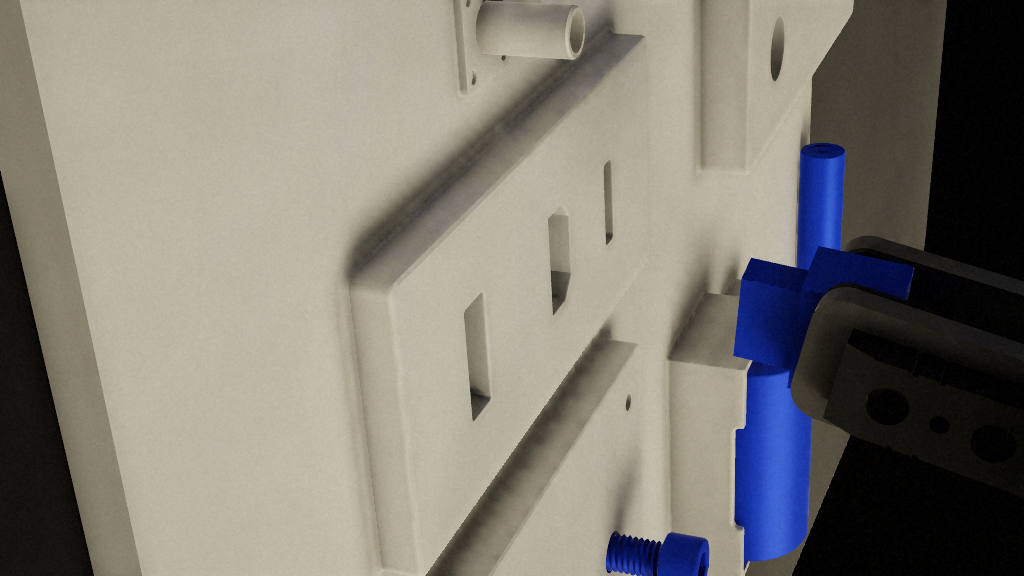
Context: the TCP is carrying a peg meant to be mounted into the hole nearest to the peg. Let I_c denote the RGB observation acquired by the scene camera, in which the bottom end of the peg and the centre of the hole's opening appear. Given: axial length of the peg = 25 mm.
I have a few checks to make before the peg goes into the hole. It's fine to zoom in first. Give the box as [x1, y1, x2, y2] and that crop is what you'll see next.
[510, 140, 930, 560]
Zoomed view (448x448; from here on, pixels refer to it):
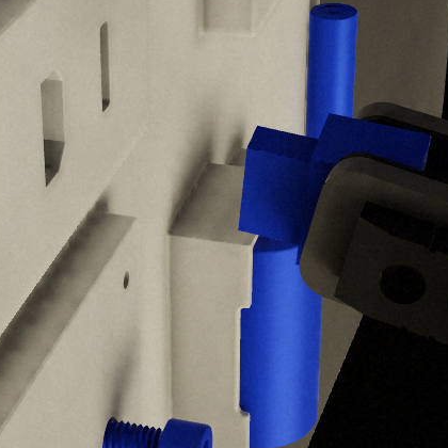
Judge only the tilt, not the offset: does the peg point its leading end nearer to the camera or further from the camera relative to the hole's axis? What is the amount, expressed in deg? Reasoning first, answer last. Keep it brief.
Leading end at (249, 174)
10 mm back along its center line: (312, 189)
If it were straight, that would be at (313, 182)
The difference has a component of 0.6 px further from the camera
At about 1.09 px/mm, that's 0.6 / 1.09 = 0.6 mm
Its tail end leans asin(0.6 / 10) = 3° that way, so its leading end points nearer to the camera
Answer: 3 deg nearer
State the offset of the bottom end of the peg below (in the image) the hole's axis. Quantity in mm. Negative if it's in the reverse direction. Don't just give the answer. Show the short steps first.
Leading end at (249, 174), hole at (54, 123)
Gap along the axis ≈ 34.0 mm
Pushed straight in, it lands at (45, 149)
Its miss has a component of 26.6 px toward the bottom of the picture
Scale that way ≈ 6.07 px/mm
Offset = 26.6 / 6.07 = 4.4 mm
Answer: +4.4
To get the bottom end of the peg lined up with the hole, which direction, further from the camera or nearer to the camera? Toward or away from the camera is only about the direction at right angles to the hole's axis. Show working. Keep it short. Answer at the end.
Leading end at (249, 174), hole at (54, 123)
Gap along the axis ≈ 34.0 mm
Pushed straight in, it lands at (45, 149)
Its miss has a component of 5.9 px nearer to the camera
Scale that way ≈ 2.0 px/mm
Offset = 5.9 / 2.0 = 3.0 mm
Answer: further
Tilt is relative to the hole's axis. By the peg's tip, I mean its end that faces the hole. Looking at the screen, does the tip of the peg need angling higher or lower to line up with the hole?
Lower
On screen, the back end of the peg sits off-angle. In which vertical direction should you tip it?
Up
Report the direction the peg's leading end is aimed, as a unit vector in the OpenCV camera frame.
[-0.93, -0.22, 0.30]
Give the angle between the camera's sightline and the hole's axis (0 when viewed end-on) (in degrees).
71
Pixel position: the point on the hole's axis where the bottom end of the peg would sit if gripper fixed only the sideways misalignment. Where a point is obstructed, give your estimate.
(256, 147)
